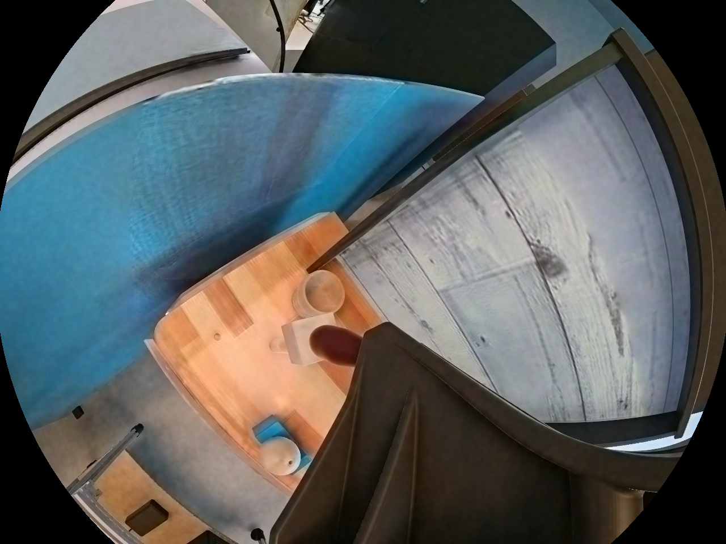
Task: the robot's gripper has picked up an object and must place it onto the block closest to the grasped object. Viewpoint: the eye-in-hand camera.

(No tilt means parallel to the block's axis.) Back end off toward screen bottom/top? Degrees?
Toward screen bottom, 12°
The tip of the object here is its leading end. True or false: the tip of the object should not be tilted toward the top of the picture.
True
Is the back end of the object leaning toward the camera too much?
No
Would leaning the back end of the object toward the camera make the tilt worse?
No
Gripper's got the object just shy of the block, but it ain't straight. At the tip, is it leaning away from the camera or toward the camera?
Toward
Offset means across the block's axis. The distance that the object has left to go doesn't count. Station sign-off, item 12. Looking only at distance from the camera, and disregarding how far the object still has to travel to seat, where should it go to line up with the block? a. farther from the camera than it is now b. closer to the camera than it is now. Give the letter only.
a
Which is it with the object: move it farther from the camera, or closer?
Move it farther from the camera, 4 mm.
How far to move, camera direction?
4 mm away from the camera.
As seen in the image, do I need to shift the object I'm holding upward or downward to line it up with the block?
upward
